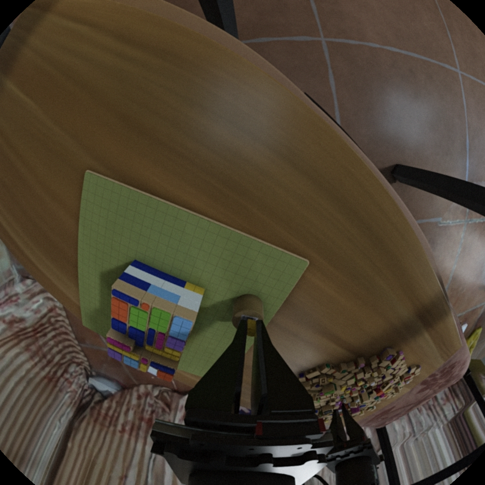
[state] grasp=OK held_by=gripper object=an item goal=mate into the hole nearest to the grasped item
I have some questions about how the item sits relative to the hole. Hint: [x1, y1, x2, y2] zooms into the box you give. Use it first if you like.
[210, 270, 310, 370]
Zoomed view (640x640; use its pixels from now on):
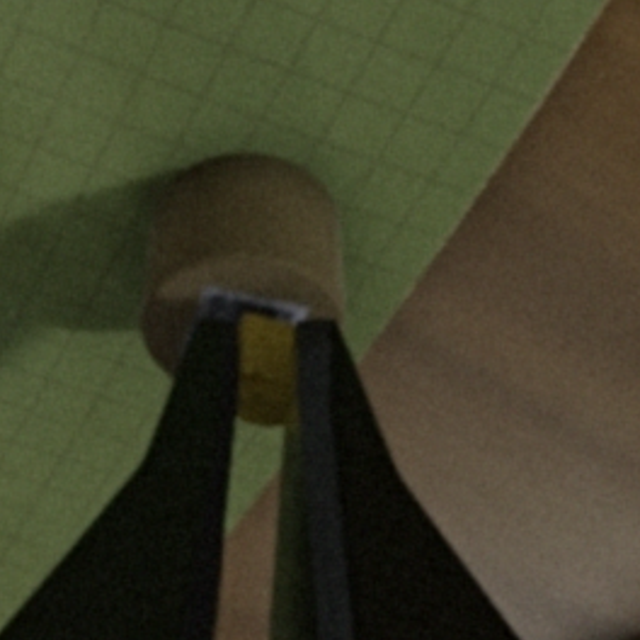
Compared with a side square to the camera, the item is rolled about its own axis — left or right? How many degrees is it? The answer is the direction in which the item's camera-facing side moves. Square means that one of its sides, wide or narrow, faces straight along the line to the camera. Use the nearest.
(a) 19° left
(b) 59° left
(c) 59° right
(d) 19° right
d
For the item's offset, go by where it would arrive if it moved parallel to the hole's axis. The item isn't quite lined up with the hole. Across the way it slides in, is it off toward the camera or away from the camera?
toward
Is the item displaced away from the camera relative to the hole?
No
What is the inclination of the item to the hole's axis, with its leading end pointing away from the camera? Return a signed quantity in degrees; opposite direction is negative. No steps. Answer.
0
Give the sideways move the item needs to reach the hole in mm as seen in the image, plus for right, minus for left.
-3 mm
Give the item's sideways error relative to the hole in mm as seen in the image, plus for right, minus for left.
+3 mm
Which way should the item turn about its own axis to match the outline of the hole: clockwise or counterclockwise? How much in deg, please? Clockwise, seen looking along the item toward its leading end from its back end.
3° counterclockwise
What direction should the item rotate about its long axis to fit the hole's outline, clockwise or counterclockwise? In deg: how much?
3° counterclockwise
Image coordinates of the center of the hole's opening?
(242, 332)
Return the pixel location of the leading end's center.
(265, 341)
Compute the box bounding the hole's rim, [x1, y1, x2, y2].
[190, 294, 296, 369]
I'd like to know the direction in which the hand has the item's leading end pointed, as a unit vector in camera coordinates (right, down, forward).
[0.05, -0.41, 0.91]
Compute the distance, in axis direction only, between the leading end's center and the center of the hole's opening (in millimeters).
2
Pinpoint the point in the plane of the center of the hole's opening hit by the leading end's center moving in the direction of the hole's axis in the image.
(265, 329)
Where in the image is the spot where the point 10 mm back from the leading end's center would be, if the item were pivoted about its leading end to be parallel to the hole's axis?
(264, 402)
